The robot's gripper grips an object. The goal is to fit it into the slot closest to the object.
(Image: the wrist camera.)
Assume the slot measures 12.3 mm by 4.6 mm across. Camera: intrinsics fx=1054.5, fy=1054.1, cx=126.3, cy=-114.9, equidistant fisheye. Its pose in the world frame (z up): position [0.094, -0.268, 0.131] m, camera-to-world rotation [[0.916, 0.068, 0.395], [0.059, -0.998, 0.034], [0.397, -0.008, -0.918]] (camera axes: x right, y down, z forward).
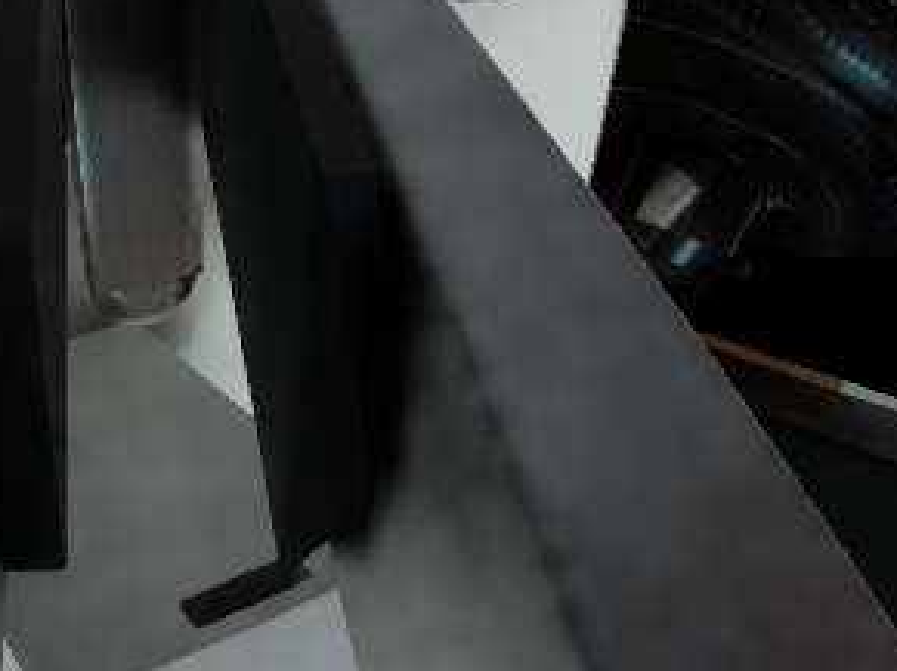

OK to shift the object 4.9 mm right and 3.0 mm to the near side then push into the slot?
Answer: No. Tilt the object's rear end 4 degrees left and 9 degrees to the far side, pivoting on its leading end. Turn it 8 degrees counterclockwise, as seen from its rear end. Then make that move, and guide it straight in.
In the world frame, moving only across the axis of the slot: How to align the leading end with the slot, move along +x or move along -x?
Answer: +x
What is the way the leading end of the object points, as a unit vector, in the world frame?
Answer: [0.20, -0.96, -0.17]
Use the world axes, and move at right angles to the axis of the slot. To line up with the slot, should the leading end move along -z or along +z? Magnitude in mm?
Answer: +z, 4.6 mm
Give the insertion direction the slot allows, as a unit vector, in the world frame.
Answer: [0.22, -0.98, 0.00]
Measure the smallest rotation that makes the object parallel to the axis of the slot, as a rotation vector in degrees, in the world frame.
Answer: [-10, -2, 1]
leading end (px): (147, 322)
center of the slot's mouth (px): (245, 590)
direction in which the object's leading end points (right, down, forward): [0.06, 0.98, 0.20]
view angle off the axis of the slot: 48 degrees
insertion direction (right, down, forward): [0.15, 0.99, 0.05]
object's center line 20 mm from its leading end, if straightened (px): (110, 95)
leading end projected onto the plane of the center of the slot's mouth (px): (189, 578)
